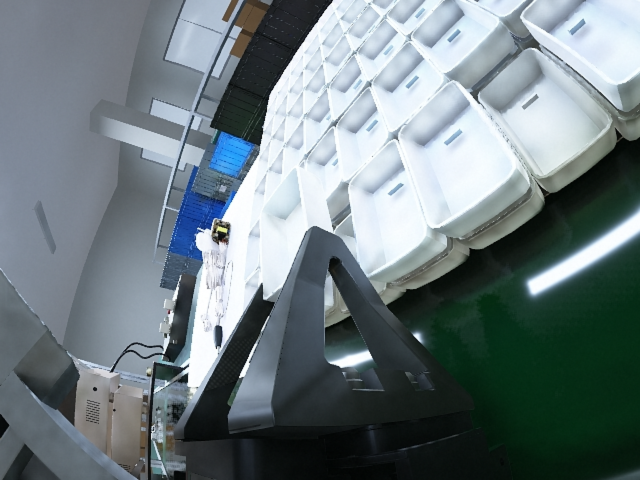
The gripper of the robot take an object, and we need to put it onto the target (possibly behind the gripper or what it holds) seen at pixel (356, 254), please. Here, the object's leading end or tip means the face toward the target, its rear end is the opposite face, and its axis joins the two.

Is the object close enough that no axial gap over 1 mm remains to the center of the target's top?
No
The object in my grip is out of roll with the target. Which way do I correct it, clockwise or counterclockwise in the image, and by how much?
Clockwise, by 8°.
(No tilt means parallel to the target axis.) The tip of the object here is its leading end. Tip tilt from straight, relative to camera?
4° away from the camera.
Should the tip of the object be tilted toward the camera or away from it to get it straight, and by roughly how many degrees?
Toward the camera, 4°
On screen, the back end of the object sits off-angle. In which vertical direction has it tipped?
Up
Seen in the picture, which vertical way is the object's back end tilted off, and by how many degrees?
Up, 2°
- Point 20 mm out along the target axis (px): [326, 245]
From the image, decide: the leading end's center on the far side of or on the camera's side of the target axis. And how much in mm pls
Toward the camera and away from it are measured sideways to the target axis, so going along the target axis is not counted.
Camera's side, 4.6 mm
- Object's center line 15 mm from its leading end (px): [284, 230]
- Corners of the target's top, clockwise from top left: [332, 229], [371, 193], [389, 291], [339, 317]
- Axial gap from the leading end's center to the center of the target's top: 31.6 mm
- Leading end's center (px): [310, 239]
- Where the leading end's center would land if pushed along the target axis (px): [361, 255]
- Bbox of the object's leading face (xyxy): [288, 180, 344, 305]
